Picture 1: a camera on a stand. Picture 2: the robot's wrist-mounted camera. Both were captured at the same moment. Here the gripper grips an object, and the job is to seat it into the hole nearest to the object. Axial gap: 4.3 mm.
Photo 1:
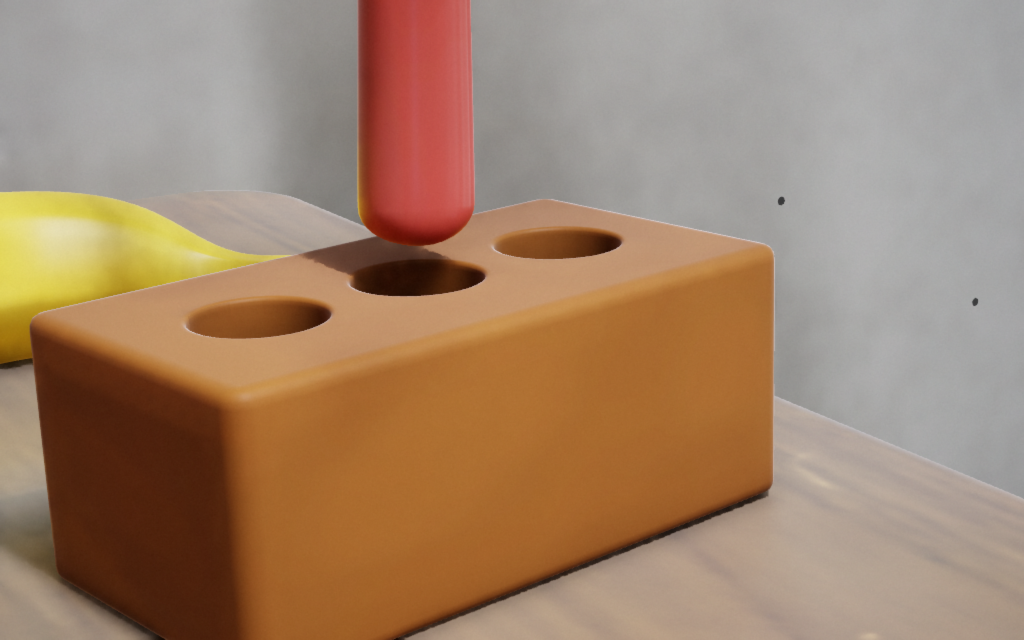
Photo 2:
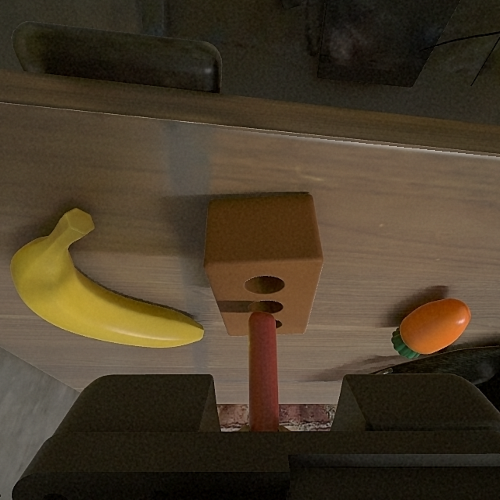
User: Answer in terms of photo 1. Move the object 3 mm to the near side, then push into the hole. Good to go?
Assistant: Not yet. Swing the object's back end 6° to the near side, pivoting on its leading end. Then make that move, and guide it straight in.
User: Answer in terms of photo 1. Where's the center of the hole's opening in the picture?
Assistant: (417,278)
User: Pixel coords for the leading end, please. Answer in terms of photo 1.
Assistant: (417,244)
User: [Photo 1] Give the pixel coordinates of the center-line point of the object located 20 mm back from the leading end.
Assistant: (411,108)
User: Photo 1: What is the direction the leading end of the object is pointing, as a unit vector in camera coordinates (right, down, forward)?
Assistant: [0.03, 0.99, 0.16]
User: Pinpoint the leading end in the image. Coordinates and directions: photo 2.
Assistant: (261,313)
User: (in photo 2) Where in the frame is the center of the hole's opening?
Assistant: (265,307)
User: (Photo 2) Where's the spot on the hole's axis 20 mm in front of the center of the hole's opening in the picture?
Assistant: (267,342)
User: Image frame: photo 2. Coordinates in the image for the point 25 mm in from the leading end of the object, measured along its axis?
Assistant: (258,358)
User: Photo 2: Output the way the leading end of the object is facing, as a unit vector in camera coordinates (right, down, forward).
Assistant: [0.08, -0.79, 0.61]
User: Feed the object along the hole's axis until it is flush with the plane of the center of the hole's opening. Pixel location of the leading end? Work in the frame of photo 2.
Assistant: (261,306)
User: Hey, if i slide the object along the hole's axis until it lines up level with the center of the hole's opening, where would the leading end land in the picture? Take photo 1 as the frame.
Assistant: (418,272)
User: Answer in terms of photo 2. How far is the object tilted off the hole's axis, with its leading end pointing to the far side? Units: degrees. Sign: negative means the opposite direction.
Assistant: +4
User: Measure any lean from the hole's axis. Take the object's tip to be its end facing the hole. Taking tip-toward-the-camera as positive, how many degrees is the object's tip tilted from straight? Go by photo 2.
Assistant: -4 degrees
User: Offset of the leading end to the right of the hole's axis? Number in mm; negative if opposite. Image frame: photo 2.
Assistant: -2
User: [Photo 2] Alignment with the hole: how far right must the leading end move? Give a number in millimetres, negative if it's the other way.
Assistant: +2
